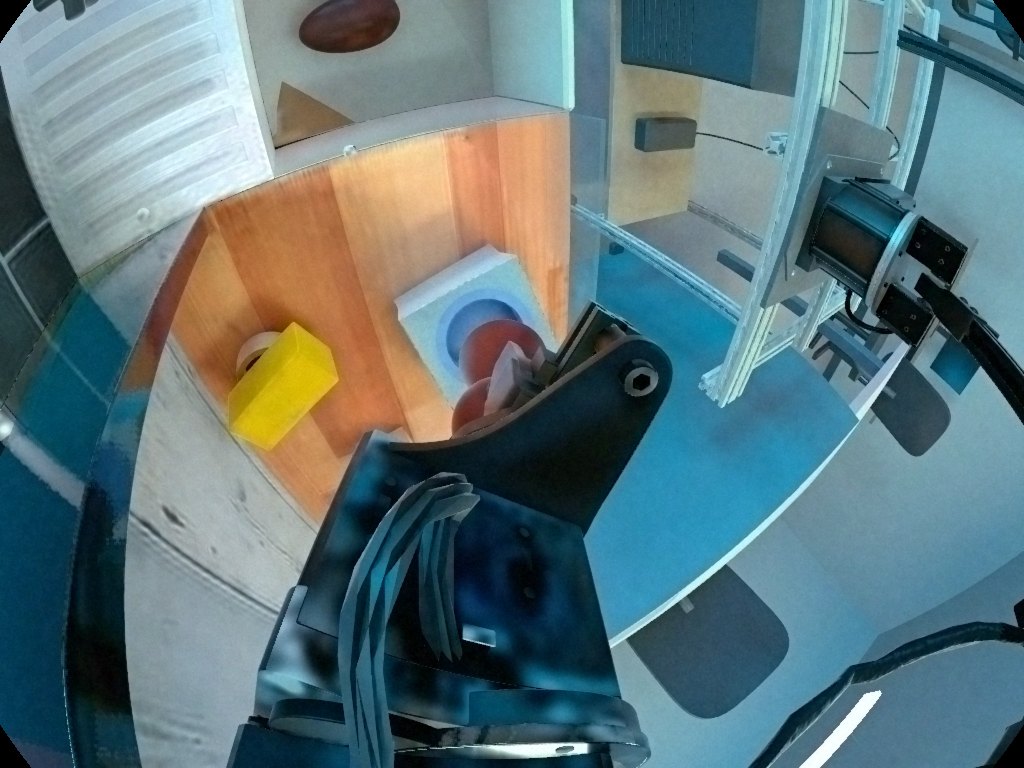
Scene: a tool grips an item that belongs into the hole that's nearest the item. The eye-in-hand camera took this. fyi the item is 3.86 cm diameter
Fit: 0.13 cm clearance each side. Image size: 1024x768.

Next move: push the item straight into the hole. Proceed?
No. Swing the item's tail end 15° right and 4° toward the top of the picture, pivoting on its leading end. Shift the item 1.7 mm toward the top of the picture. Then slide it straight in.
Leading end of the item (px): (503, 361)
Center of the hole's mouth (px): (486, 339)
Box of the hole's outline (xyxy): [446, 298, 525, 377]
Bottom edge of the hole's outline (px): (487, 377)
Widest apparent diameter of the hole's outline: 81 px
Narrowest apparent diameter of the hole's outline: 77 px
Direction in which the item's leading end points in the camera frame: [0.00, -0.40, 0.91]
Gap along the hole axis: 34.7 mm
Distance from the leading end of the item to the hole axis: 1.7 mm
